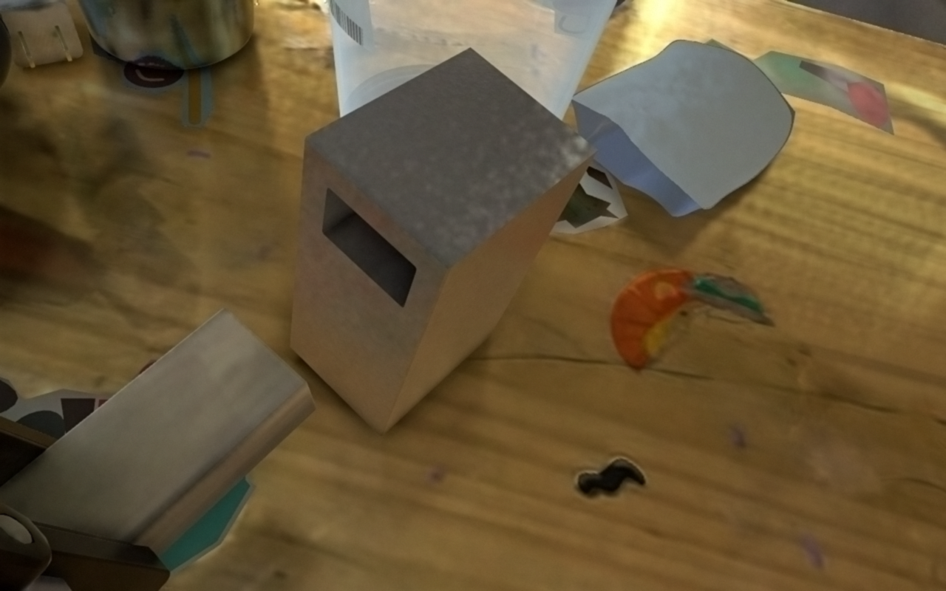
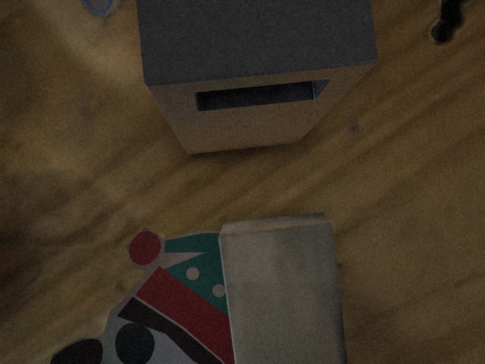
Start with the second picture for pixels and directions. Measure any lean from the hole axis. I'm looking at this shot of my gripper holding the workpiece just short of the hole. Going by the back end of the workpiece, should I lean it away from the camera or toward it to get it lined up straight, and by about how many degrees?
Toward the camera, 9°

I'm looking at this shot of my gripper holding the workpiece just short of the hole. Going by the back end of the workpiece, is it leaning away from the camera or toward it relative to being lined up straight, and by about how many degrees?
Away from the camera, 9°

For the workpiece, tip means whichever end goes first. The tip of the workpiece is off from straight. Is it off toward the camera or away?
toward

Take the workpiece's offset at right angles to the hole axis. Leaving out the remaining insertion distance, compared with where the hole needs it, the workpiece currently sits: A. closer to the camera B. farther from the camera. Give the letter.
B

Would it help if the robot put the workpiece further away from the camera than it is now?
No
